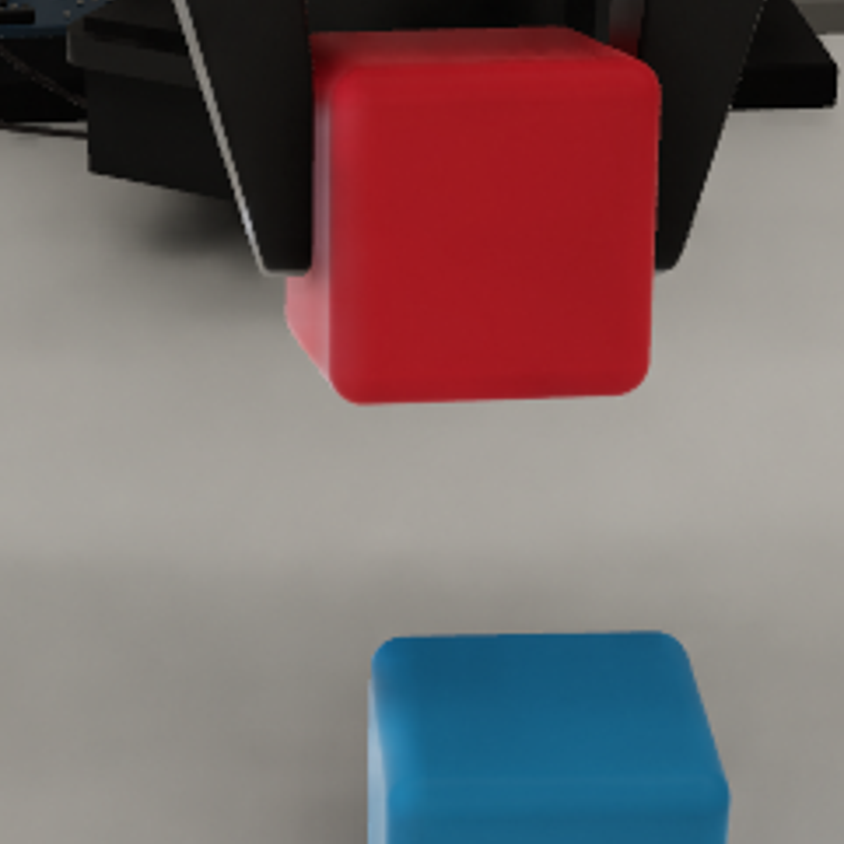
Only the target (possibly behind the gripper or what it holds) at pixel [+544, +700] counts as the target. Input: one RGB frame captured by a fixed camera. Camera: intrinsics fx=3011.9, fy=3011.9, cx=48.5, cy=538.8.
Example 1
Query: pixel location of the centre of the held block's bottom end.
(460, 370)
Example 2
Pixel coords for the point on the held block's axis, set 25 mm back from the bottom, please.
(466, 58)
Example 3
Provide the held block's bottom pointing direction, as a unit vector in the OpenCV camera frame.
[0.02, 0.96, 0.28]
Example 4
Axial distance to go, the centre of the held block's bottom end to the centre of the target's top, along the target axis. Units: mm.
22.9 mm
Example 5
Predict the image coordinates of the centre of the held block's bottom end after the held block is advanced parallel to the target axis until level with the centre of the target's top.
(454, 618)
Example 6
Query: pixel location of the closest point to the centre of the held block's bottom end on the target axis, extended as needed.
(554, 443)
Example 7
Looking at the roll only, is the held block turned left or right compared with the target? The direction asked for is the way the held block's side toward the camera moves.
right
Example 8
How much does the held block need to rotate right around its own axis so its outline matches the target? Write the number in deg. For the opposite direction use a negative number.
-7
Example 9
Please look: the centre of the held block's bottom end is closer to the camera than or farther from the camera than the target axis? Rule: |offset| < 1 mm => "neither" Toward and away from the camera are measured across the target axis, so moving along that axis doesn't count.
farther
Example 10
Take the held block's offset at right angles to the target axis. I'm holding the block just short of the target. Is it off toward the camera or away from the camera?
It's off away from the camera.
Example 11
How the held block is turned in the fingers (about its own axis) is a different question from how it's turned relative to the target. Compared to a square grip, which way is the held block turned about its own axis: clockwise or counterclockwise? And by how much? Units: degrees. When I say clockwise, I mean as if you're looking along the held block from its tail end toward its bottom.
counterclockwise, 7°
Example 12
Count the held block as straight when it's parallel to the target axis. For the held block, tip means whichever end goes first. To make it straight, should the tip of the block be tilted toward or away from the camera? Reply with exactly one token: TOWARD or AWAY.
AWAY
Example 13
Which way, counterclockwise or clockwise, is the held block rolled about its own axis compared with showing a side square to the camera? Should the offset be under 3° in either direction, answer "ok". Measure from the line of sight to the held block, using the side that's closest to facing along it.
counterclockwise
